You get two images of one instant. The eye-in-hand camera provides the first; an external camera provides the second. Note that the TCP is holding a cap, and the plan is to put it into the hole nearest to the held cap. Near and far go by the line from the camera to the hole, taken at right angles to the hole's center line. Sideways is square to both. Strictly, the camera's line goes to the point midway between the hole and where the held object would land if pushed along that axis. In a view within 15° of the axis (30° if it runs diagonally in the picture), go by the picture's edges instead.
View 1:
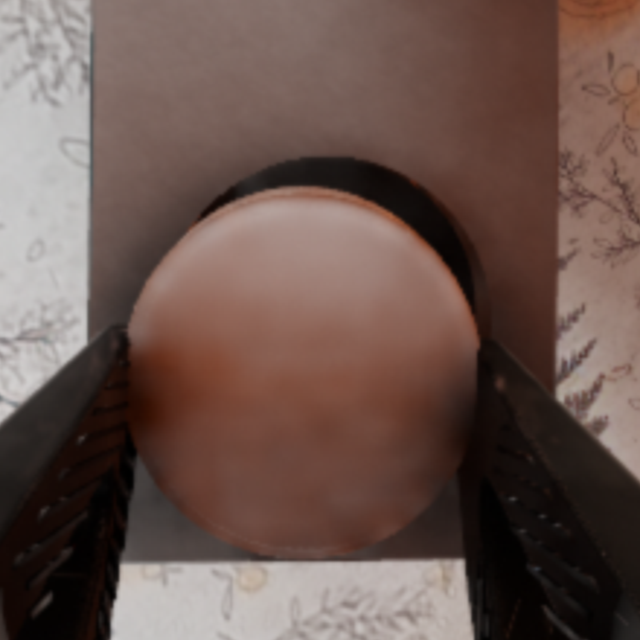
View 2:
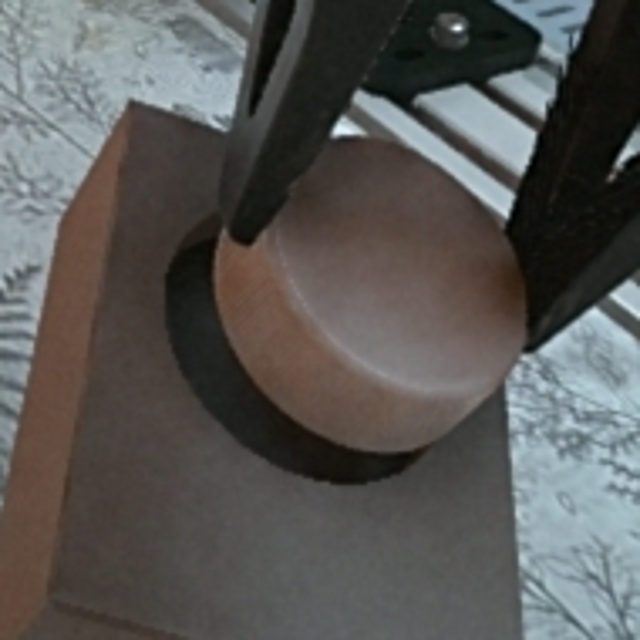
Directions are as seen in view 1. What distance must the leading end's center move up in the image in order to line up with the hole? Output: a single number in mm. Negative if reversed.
2.3
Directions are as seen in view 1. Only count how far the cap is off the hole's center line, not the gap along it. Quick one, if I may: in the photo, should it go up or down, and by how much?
Up, 2.3 mm
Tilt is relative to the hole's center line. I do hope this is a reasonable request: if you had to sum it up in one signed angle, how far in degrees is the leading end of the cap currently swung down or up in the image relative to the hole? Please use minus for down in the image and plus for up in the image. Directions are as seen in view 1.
-2°
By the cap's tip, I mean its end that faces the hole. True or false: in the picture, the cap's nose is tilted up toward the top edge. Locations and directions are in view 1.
False
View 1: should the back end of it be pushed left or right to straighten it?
right
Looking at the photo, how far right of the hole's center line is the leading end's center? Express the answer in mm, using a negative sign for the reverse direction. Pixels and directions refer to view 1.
-3.4
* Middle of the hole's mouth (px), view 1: (327, 322)
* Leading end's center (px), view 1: (301, 349)
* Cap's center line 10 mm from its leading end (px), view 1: (302, 367)
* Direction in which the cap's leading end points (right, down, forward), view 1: [-0.02, 0.05, 1.00]
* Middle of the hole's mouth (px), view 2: (309, 333)
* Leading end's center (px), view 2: (348, 309)
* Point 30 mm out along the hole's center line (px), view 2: (417, 209)
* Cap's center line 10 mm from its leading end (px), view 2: (385, 273)
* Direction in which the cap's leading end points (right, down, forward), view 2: [-0.37, 0.61, 0.70]
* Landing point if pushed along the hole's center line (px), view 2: (333, 326)
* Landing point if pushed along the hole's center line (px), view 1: (300, 340)
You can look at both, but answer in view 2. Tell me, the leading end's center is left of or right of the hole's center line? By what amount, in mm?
Right, 1.7 mm
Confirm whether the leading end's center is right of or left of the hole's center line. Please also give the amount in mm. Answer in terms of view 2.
Right, 1.7 mm
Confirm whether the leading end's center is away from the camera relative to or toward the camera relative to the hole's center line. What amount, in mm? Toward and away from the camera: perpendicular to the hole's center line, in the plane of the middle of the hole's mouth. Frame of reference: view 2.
Away, 3.8 mm
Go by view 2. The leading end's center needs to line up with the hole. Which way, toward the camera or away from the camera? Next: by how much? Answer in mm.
Toward, 3.8 mm
